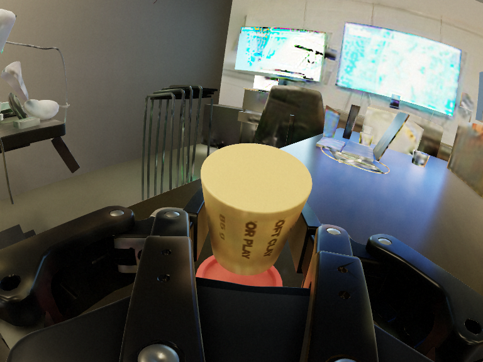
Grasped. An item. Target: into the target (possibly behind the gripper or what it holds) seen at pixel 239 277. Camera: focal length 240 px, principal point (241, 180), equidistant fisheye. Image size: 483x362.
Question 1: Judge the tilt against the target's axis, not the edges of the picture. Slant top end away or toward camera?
away
